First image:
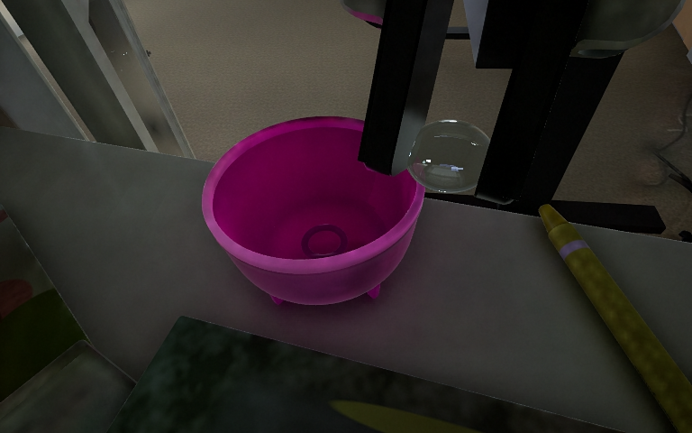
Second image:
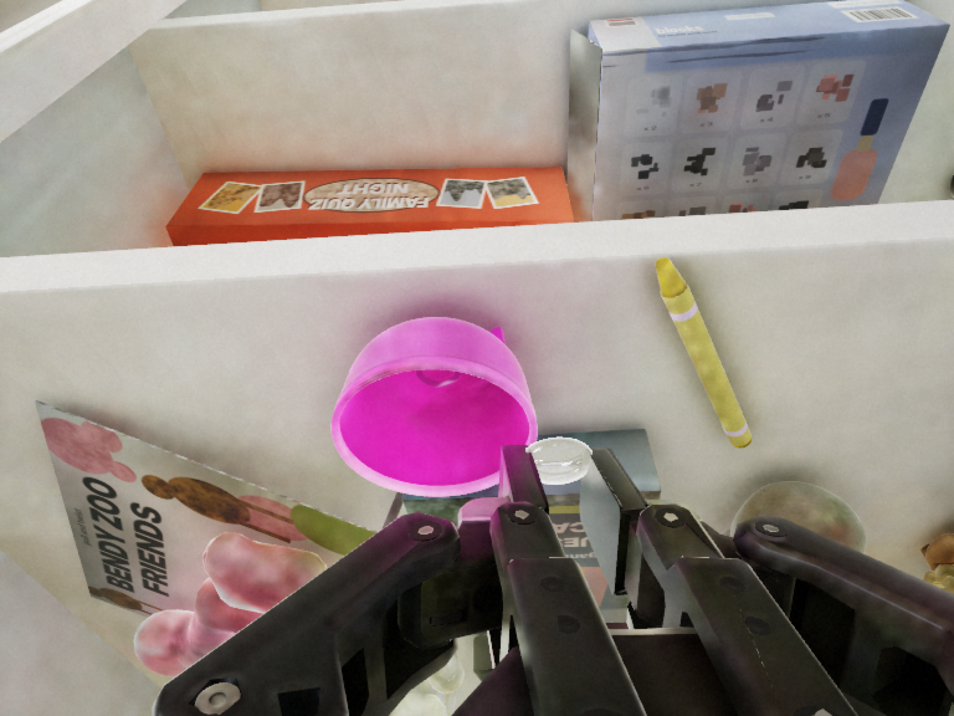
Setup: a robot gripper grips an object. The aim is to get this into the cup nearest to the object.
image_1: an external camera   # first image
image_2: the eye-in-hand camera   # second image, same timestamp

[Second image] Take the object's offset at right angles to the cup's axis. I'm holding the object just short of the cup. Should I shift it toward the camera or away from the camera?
I should shift it away from the camera.

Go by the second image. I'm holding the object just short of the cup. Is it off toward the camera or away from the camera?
It's off toward the camera.

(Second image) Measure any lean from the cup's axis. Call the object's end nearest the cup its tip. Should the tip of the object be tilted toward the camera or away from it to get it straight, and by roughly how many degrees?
Away from the camera, 11°
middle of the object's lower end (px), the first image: (447, 164)
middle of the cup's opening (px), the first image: (313, 176)
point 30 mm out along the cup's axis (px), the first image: (293, 66)
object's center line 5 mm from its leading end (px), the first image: (449, 149)
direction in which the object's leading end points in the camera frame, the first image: [0.13, 0.53, 0.84]
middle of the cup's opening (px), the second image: (434, 438)
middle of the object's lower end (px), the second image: (555, 450)
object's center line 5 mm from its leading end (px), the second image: (557, 467)
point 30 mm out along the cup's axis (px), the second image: (428, 531)
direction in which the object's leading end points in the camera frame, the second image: [-0.02, -0.81, 0.59]
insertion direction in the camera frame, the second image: [0.00, -0.68, 0.73]
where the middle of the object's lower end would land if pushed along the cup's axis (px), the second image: (553, 426)
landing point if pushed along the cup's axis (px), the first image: (443, 190)
